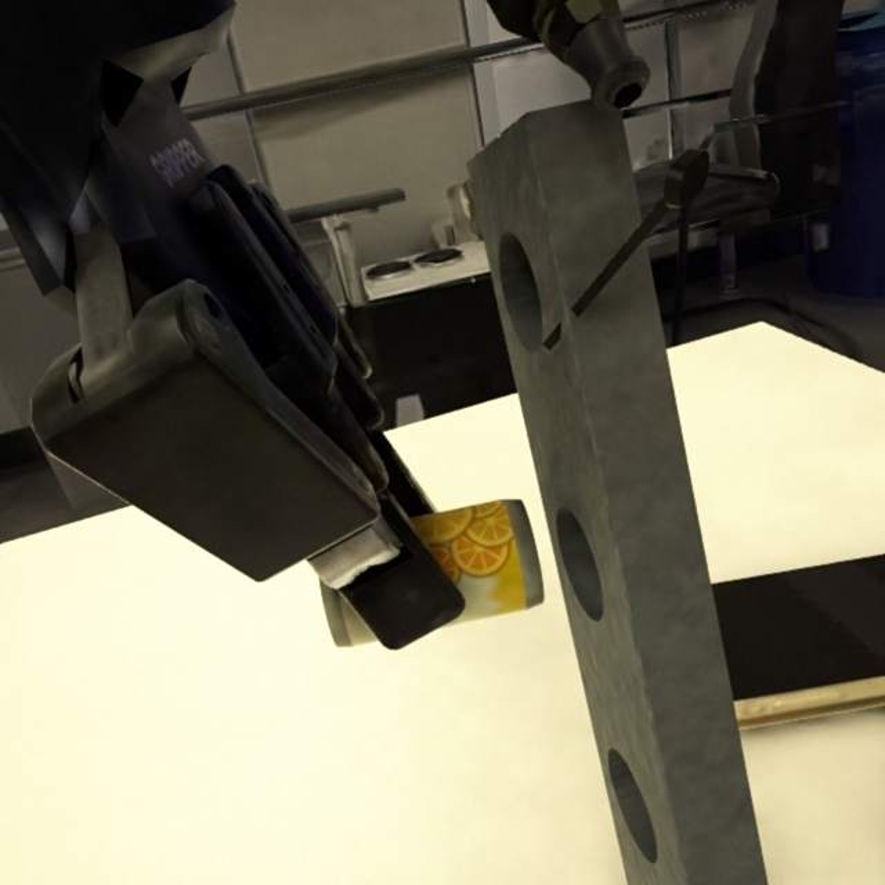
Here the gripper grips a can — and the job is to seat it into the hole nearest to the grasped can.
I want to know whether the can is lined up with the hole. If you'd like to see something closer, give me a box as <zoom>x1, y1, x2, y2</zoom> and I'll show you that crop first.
<zoom>310, 370, 730, 790</zoom>
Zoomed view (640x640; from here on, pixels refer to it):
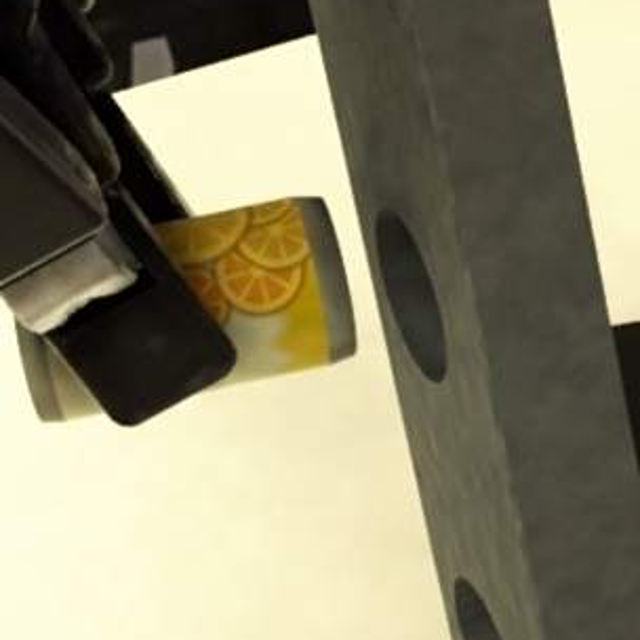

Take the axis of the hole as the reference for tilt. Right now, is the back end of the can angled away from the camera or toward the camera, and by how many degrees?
Away from the camera, 6 degrees

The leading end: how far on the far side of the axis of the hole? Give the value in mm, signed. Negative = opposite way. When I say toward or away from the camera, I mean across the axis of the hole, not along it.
3

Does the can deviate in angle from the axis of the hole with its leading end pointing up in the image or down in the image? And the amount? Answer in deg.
down, 5 degrees

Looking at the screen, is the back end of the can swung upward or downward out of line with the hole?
upward

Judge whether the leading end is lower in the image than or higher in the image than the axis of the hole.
higher

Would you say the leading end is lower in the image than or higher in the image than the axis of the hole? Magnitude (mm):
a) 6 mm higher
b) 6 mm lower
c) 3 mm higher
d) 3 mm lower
a
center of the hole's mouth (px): [409, 294]
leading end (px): [338, 274]
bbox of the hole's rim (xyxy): [375, 207, 447, 383]
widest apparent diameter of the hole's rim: 184 px
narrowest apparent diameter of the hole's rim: 46 px
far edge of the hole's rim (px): [388, 299]
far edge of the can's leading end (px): [330, 279]
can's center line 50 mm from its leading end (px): [34, 338]
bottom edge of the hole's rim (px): [437, 383]
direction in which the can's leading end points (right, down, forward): [0.98, -0.20, 0.03]
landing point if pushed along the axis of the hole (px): [392, 258]
